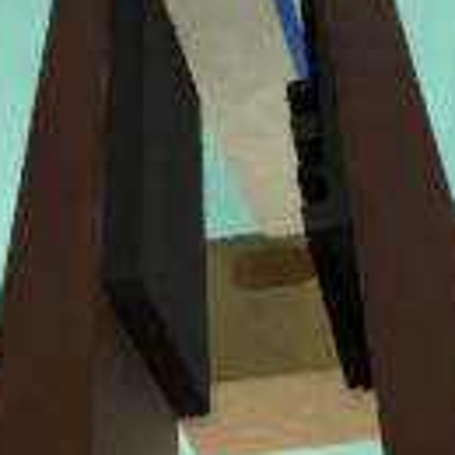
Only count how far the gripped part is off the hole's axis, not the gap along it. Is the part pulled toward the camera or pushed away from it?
pushed
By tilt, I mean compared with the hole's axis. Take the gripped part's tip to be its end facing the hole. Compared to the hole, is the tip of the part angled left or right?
Right.
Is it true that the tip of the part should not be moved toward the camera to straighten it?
No
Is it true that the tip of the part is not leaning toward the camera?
Yes
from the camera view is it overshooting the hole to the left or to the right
to the right
